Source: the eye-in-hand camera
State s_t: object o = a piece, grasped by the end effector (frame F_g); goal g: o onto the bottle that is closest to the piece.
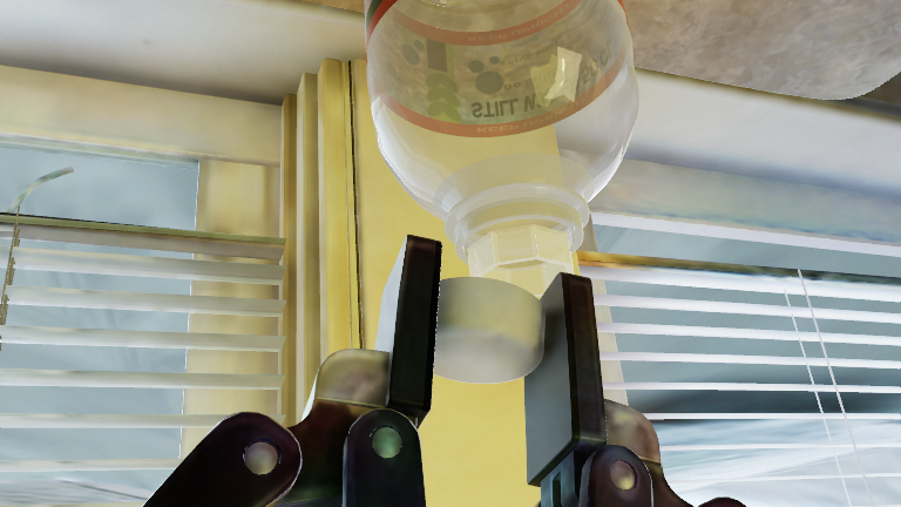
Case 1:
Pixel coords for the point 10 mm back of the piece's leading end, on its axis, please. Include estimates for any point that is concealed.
(473, 354)
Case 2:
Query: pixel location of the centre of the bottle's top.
(523, 279)
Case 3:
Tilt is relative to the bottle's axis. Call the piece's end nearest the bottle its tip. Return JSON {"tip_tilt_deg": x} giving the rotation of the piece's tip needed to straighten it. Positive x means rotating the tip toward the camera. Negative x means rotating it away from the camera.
{"tip_tilt_deg": 8}
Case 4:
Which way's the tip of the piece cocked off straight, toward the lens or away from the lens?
Away
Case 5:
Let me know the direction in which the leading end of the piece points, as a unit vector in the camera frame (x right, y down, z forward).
[0.09, -0.84, 0.54]
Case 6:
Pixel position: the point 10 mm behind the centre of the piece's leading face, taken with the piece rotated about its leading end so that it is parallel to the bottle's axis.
(481, 357)
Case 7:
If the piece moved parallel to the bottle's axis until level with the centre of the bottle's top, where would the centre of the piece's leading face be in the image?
(474, 281)
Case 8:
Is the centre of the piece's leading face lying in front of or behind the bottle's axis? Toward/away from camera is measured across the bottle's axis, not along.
in front
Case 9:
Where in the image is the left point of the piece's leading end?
(410, 309)
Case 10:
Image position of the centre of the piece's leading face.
(477, 310)
